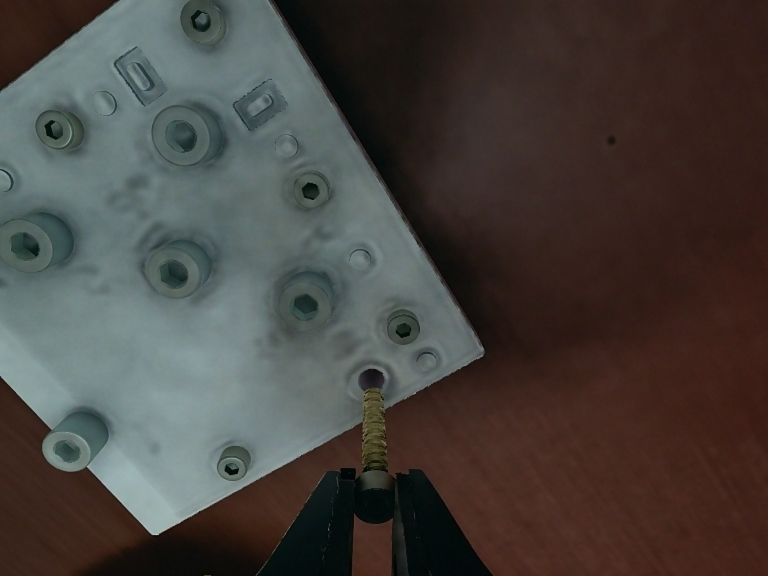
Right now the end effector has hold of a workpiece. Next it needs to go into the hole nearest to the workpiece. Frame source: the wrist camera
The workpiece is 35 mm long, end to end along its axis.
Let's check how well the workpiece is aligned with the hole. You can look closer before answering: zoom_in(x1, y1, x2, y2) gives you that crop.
zoom_in(310, 320, 490, 500)
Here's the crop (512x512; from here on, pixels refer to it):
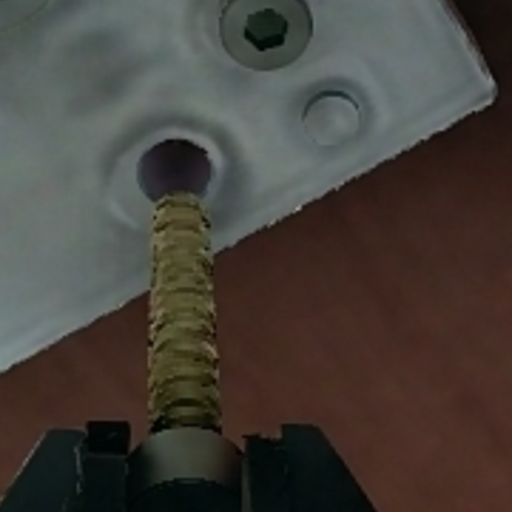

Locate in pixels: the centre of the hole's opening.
(175, 172)

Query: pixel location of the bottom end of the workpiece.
(180, 210)

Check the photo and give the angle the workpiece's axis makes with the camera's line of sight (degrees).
33.6

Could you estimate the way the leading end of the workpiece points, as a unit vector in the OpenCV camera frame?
[-0.03, -0.38, 0.93]

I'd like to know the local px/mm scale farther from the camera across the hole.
9.7

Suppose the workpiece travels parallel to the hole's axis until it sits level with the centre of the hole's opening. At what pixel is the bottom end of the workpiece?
(181, 141)

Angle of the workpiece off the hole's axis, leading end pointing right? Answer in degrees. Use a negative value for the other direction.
-1.3

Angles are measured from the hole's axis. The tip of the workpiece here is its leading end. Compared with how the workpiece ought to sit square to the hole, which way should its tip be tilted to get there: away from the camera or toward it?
Away from the camera

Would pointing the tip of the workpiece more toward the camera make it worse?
Yes

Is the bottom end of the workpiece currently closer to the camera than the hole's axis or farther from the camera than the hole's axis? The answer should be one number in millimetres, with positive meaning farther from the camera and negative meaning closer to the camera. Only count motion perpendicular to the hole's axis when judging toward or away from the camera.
-3

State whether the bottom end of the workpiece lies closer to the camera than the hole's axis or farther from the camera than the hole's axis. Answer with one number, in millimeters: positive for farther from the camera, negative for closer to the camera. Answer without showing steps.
-3
